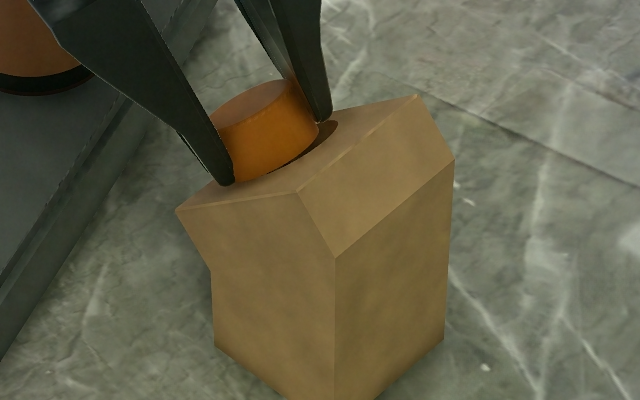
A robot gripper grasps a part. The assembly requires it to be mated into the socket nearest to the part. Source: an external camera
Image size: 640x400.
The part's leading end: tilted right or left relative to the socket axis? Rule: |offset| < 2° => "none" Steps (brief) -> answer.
Leading end at (272, 153)
10 mm back along its center line: (254, 121)
If it were straight, that would be at (253, 121)
The difference has a component of 0.6 px right
At about 3.74 px/mm, that's 0.6 / 3.74 = 0.2 mm
Its back end leans asin(0.2 / 10) = 1° that way, so its leading end points left
Answer: none
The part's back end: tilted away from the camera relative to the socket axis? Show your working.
If it were straight, the part would be seen about 77° from end-on
It's seen about 73° from end-on
Its back end leans 77 - 73 = 4° toward the camera, so its leading end points away from the camera
Answer: No
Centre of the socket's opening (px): (290, 149)
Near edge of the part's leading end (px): (279, 166)
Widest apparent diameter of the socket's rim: 109 px
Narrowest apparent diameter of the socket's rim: 24 px
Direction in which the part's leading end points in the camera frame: [0.46, 0.83, 0.32]
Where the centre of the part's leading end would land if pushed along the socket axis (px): (275, 158)
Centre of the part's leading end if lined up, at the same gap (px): (287, 143)
